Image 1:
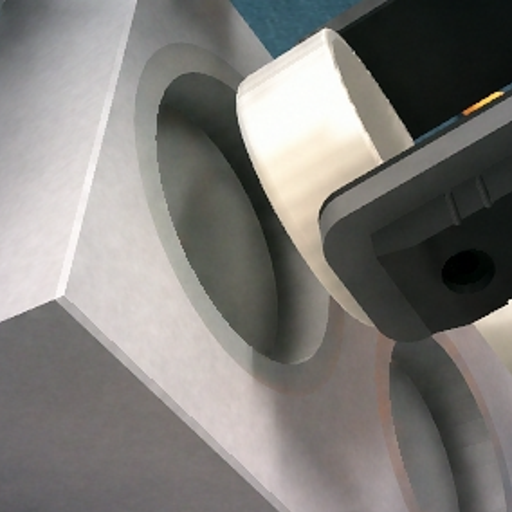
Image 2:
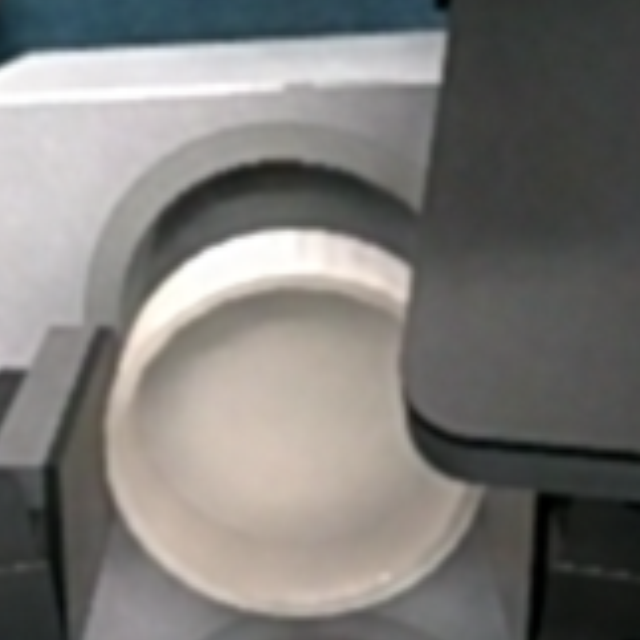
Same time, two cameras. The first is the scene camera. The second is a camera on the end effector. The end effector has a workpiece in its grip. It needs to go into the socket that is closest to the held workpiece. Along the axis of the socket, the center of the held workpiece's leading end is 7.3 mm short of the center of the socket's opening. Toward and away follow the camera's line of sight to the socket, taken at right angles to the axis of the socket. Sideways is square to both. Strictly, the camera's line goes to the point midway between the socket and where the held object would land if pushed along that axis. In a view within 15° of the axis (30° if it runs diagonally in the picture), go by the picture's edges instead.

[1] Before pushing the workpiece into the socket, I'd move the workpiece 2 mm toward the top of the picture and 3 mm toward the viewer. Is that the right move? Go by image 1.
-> No. Swing the workpiece's rear end 7 degrees toward the bottom of the picture and 10 degrees toward the viewer, pivoting on its leading end. Then make that move, and slide it straight in.
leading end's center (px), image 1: (307, 207)
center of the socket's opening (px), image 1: (250, 216)
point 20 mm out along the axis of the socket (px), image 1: (371, 165)
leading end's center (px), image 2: (297, 391)
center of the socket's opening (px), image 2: (296, 339)
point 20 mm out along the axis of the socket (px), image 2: (254, 409)
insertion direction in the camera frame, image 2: [0.22, -0.32, 0.92]
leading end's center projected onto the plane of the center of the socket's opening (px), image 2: (311, 366)
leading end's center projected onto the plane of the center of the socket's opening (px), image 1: (264, 224)
